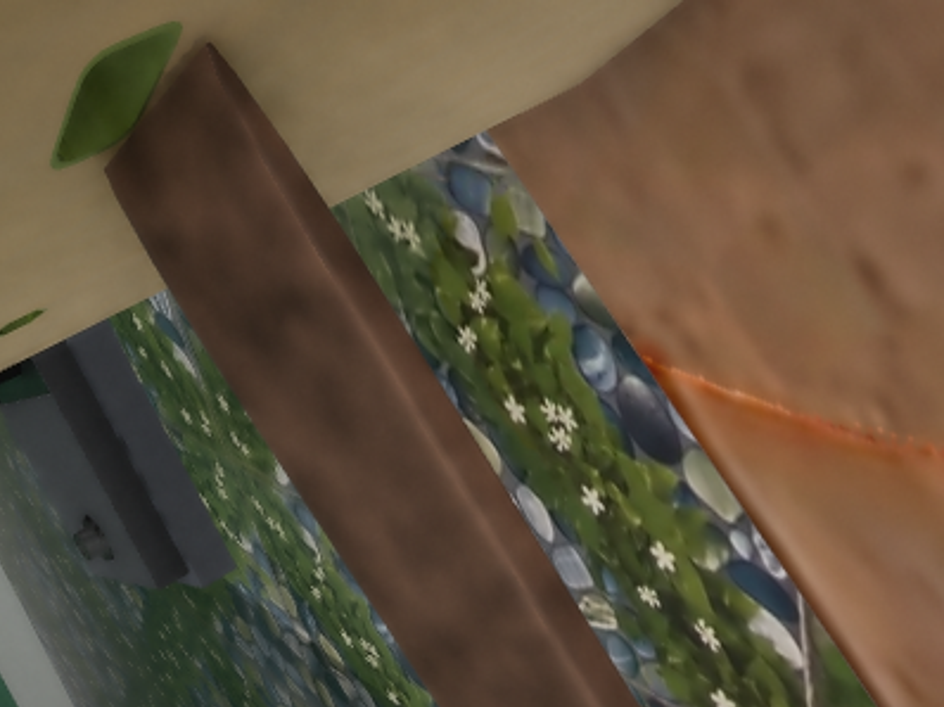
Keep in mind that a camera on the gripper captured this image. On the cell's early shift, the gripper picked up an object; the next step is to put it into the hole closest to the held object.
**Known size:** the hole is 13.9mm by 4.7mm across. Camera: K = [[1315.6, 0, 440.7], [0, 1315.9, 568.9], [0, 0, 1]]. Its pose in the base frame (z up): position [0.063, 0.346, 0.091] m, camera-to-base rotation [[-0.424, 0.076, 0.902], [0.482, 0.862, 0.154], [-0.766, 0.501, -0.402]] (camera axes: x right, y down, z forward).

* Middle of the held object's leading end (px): (152, 110)
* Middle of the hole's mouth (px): (110, 103)
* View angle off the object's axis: 77°
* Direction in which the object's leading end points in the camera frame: [-0.53, -0.83, -0.16]
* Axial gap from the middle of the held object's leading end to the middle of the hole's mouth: 1 mm
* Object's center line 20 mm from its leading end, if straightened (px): (350, 461)
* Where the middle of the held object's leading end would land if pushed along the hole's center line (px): (144, 94)
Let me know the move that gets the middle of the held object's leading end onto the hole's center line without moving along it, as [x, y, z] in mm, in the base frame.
[-0.9, 0.0, 2.1]
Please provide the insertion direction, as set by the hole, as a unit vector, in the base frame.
[0.00, -1.00, 0.00]
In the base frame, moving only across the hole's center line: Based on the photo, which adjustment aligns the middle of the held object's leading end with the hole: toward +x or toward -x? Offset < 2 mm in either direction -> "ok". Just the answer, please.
ok
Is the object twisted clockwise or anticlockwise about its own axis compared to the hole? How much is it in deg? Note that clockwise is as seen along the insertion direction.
16° clockwise
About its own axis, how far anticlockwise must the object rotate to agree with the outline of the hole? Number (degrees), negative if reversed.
16
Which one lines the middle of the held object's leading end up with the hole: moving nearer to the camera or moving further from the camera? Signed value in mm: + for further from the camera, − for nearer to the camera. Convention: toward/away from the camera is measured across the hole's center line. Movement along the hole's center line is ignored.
-2
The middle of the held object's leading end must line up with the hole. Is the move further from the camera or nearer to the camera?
Nearer
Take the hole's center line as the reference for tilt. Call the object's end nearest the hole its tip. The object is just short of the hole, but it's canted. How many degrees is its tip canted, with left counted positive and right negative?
+3°
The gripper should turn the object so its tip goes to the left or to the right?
So the tip goes to the right.
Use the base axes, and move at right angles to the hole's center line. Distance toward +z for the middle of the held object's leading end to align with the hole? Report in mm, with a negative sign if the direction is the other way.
2
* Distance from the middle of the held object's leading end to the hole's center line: 2 mm
